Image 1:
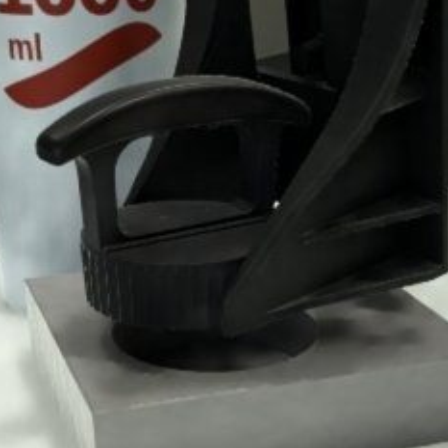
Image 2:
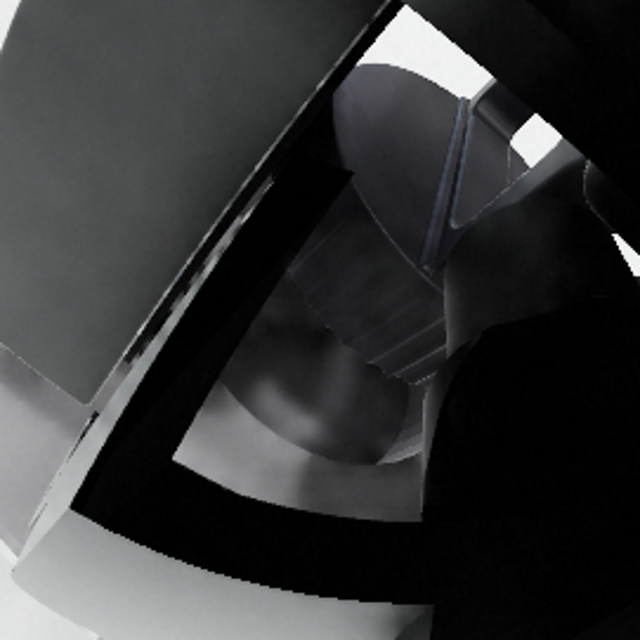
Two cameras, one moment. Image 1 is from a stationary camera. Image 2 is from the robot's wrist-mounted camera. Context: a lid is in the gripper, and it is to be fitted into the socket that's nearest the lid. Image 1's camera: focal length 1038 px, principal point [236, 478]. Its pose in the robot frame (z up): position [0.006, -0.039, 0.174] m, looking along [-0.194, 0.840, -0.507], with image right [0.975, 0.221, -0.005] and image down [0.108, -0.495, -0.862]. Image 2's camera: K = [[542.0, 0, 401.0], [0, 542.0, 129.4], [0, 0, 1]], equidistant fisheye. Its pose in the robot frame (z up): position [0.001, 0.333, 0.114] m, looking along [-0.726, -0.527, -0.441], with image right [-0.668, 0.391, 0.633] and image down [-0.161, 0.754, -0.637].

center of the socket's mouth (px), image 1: [215, 328]
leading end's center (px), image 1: [184, 291]
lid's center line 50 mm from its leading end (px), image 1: [180, 143]
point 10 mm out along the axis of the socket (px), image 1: [215, 302]
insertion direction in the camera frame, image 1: [0.01, 0.86, 0.51]
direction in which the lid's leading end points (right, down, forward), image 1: [0.00, 0.86, 0.52]
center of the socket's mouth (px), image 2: [340, 300]
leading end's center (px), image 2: [404, 246]
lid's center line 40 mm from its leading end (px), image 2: [540, 128]
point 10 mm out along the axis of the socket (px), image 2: [368, 278]
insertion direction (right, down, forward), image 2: [-0.63, 0.64, 0.44]
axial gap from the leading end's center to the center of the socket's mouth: 14.8 mm
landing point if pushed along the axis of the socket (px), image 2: [364, 279]
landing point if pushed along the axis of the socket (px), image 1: [185, 331]

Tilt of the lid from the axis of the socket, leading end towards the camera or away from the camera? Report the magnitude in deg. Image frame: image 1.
away, 0.6 degrees

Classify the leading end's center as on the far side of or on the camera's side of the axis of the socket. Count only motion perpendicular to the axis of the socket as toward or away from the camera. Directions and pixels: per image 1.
camera's side

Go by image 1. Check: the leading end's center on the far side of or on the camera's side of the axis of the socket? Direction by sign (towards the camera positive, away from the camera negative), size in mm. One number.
2.2

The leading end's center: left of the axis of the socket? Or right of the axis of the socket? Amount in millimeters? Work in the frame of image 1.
left, 10.5 mm

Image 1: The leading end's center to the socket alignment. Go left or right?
right
